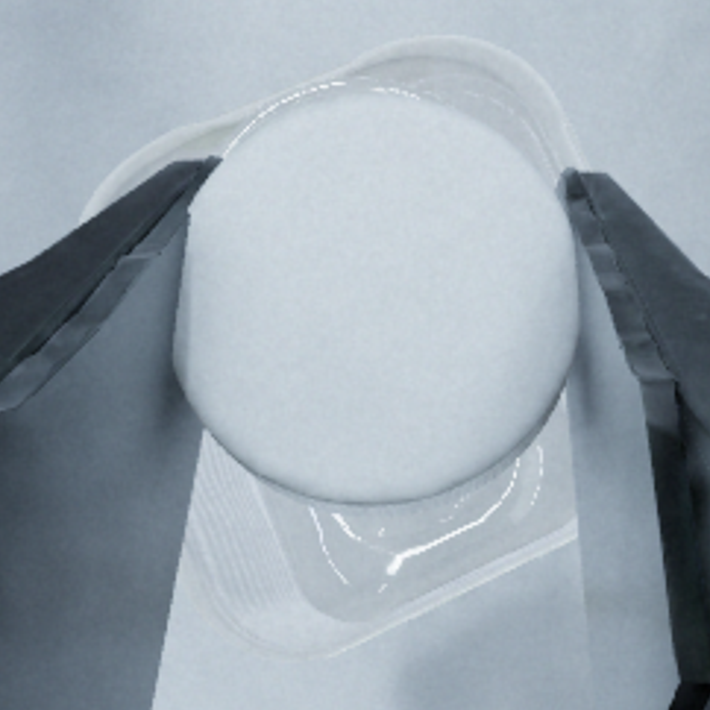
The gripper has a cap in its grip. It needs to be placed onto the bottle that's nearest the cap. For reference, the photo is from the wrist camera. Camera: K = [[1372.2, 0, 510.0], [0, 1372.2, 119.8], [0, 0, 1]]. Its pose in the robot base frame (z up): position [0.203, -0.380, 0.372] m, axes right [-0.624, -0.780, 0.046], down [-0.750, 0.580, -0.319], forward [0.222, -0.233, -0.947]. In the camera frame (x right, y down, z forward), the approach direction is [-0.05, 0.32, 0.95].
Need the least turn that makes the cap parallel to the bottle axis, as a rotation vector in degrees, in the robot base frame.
[0, -1, 0]

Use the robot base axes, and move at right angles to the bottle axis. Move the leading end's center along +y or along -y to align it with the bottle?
-y

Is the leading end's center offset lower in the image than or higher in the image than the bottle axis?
Lower

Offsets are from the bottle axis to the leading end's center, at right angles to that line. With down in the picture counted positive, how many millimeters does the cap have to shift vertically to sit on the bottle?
-11 mm

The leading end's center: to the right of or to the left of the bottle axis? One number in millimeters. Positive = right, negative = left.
3

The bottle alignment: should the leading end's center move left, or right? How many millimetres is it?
Left, 3 mm

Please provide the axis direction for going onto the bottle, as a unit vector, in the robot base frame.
[0.00, 0.00, -1.00]

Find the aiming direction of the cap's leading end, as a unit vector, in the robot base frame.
[-0.02, 0.01, -1.00]

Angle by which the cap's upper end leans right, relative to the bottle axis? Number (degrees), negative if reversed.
0
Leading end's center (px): (381, 314)
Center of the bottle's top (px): (355, 228)
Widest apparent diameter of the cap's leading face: 396 px
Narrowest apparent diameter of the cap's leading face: 383 px
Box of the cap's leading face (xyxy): [183, 131, 575, 516]
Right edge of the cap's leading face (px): (576, 316)
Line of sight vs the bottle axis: 15°
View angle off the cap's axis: 12°
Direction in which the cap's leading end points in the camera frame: [-0.04, 0.34, 0.94]

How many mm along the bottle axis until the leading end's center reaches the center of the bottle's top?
Unclear when looking along the axis: roughly 4 to 20 mm. A side view would settle it.
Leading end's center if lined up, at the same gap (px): (351, 211)
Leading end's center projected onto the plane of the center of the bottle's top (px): (384, 326)
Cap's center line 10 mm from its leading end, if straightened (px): (376, 295)
